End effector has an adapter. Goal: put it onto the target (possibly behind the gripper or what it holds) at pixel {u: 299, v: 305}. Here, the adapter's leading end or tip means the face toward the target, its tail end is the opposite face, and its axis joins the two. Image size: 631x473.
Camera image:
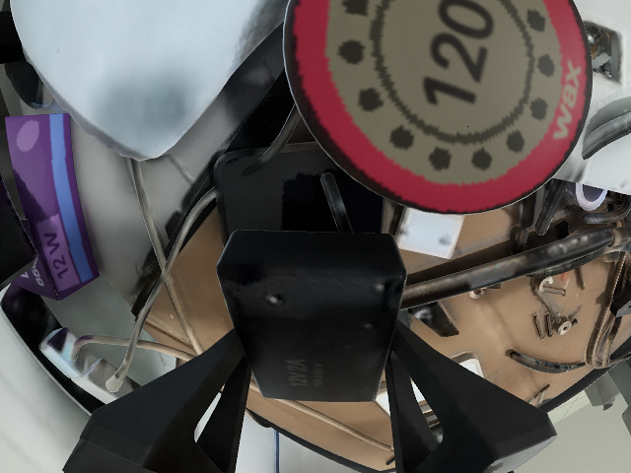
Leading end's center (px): [320, 321]
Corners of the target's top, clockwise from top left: [208, 150], [387, 147], [360, 395], [253, 384]

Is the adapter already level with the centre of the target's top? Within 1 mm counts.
No
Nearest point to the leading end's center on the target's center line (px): [290, 335]
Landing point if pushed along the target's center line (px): [325, 291]

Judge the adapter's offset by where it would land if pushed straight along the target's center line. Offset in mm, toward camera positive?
12.8 mm

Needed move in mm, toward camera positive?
-12.8 mm

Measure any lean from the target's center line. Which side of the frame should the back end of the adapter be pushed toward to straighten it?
Left

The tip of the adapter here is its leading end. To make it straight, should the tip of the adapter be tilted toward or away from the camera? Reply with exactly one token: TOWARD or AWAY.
AWAY

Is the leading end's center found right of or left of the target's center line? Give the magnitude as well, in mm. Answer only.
11.4 mm right

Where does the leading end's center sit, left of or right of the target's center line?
Right
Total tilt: 12°
